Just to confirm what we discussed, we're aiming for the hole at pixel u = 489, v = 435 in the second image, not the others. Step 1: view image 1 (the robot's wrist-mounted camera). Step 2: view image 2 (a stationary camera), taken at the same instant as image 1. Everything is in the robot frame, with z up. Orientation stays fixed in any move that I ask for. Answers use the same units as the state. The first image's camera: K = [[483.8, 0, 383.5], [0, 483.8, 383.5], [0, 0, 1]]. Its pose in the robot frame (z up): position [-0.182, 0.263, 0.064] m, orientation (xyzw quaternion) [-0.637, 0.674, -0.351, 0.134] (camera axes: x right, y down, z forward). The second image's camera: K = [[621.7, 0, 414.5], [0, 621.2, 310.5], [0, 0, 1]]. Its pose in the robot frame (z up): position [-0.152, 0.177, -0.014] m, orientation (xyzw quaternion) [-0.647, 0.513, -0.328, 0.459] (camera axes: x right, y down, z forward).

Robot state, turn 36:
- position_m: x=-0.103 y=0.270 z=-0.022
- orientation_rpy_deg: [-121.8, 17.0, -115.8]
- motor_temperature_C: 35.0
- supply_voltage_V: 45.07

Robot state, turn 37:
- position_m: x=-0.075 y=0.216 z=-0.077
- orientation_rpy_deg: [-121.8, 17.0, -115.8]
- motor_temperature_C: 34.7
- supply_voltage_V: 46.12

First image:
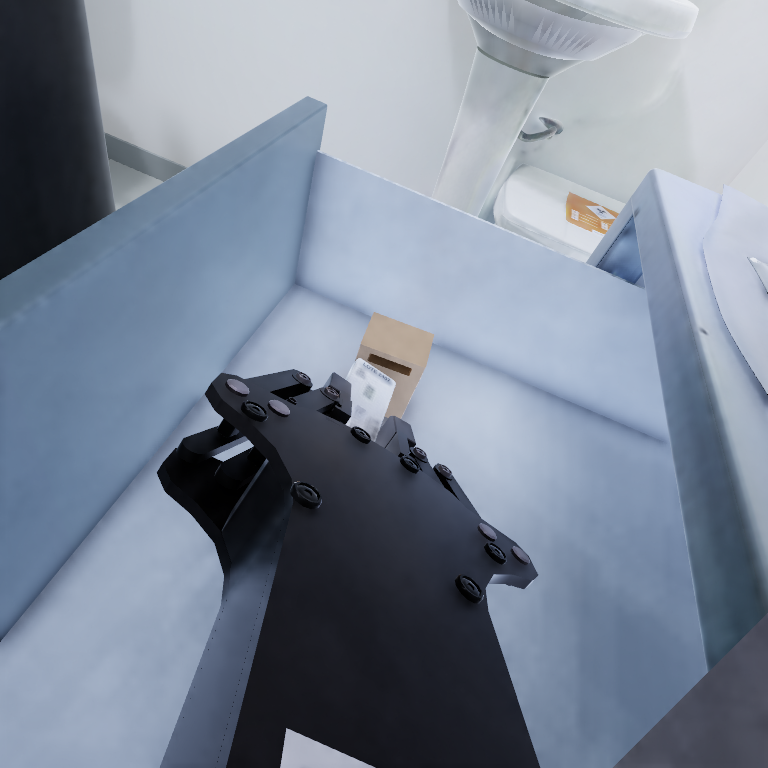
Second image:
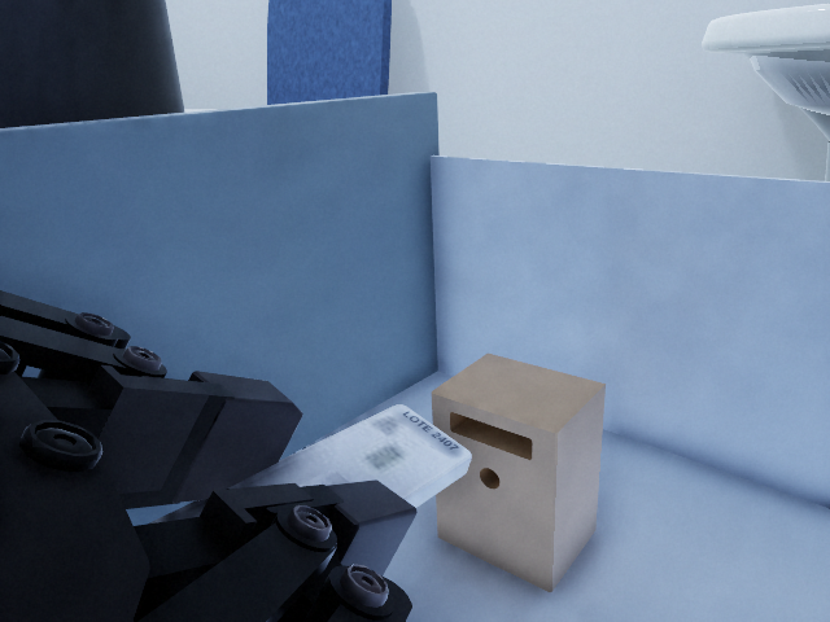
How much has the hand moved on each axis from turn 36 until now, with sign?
x=0.028 y=-0.054 z=-0.055
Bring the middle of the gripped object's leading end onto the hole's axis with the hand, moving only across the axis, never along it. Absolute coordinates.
x=-0.077 y=0.211 z=-0.082
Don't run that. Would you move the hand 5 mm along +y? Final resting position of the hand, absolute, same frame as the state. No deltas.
x=-0.075 y=0.221 z=-0.077
